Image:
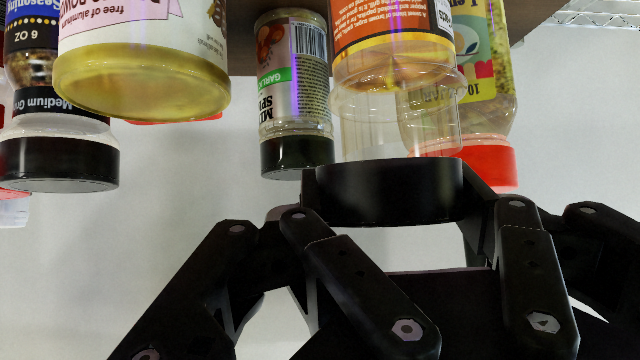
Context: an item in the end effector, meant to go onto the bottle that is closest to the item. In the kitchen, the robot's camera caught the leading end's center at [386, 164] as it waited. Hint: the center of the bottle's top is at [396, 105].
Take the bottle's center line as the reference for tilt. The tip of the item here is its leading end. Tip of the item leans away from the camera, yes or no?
No

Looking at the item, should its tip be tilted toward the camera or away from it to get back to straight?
away

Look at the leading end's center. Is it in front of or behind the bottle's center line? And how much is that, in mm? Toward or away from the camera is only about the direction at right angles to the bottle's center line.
In front, 2 mm

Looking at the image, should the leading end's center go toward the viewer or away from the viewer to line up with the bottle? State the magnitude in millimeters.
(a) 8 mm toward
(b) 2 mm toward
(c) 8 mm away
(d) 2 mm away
d

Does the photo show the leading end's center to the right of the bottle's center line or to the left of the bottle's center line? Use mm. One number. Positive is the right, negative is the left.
-6

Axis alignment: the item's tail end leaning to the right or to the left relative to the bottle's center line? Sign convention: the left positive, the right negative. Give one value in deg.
2

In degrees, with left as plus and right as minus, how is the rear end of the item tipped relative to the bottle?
+2°
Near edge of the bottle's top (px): [395, 80]
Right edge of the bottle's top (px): [464, 97]
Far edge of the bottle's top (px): [396, 123]
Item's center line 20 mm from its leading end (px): [389, 215]
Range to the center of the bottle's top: 16.8 cm
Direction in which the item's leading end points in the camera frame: [-0.05, -1.00, 0.04]
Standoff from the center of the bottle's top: 24 mm
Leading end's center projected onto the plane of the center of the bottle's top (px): [381, 105]
